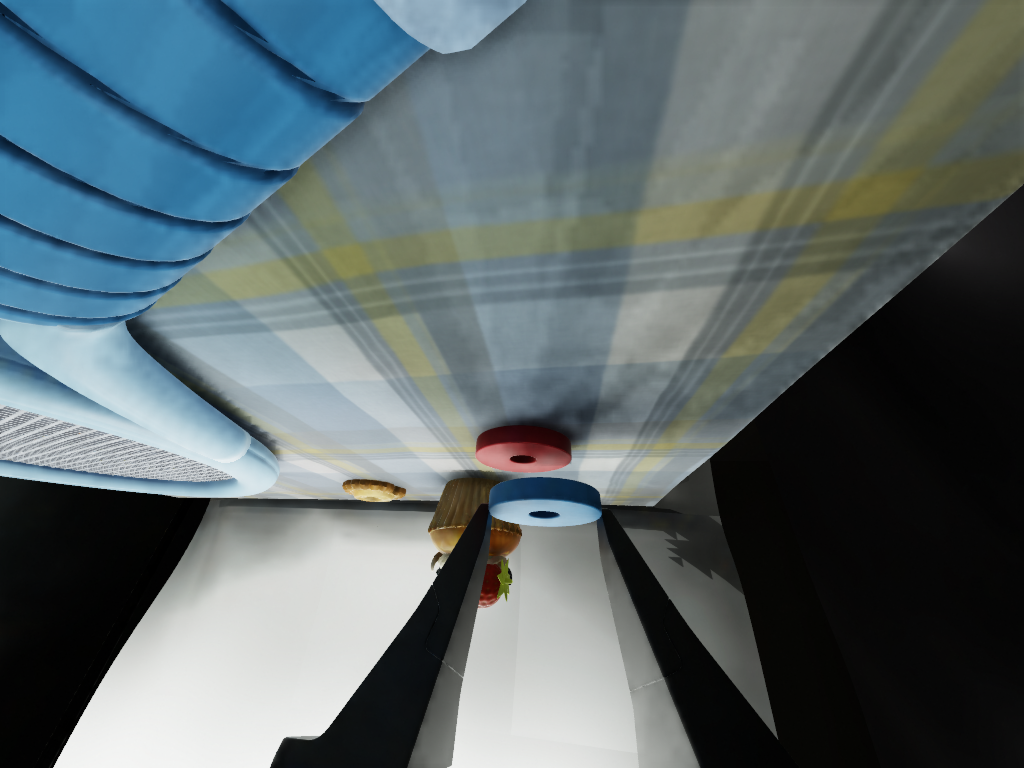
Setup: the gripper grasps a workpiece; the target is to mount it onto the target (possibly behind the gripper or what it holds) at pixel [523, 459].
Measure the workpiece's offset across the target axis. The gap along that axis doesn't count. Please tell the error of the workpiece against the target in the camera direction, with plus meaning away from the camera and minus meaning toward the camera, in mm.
-8 mm
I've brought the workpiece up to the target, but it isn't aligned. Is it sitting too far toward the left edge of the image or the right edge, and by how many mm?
The right edge, 9 mm
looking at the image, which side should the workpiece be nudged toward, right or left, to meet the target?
left
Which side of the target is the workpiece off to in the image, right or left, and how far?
Right, 9 mm
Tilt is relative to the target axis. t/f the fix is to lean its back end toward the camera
false
